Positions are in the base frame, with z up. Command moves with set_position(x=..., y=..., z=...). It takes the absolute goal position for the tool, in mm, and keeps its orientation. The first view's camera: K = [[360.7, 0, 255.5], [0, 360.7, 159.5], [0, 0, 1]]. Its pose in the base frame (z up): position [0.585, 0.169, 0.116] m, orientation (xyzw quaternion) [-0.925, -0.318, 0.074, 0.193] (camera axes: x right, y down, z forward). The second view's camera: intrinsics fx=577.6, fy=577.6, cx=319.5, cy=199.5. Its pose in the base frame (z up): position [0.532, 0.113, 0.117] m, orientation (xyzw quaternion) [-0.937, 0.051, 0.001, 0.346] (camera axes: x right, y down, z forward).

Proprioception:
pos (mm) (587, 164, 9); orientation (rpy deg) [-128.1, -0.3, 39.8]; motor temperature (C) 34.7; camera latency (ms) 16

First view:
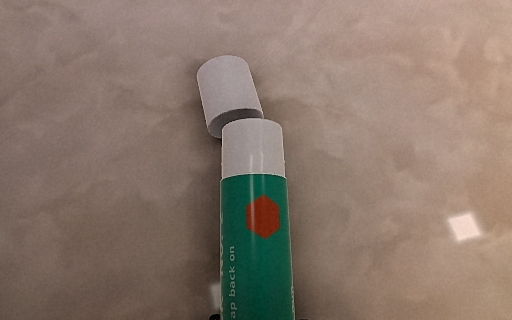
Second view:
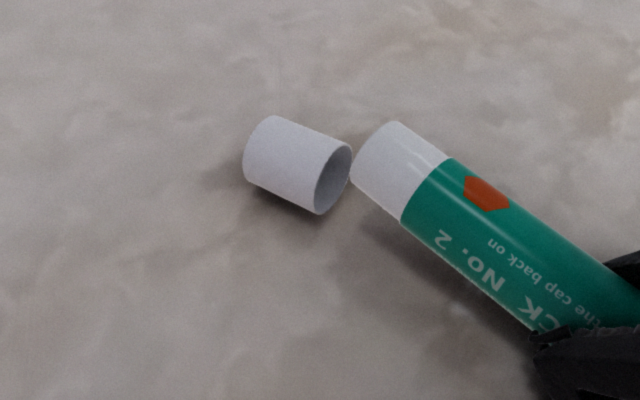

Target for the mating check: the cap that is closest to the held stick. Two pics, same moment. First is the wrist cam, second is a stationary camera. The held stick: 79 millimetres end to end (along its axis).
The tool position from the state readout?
(587, 164, 9)
